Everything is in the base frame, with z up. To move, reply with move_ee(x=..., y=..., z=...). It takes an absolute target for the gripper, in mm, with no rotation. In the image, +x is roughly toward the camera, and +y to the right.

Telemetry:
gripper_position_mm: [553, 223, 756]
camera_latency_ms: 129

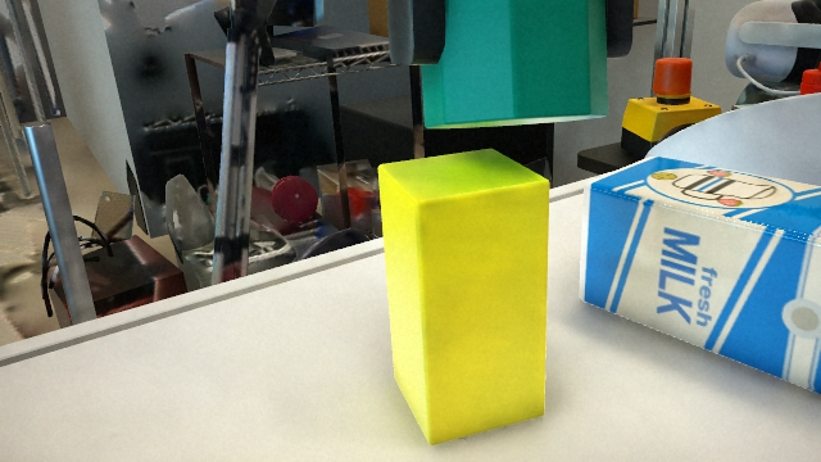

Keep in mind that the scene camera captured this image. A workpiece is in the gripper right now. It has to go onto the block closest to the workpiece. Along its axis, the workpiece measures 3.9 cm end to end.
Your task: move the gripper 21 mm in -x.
move_ee(x=532, y=223, z=756)
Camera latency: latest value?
129 ms
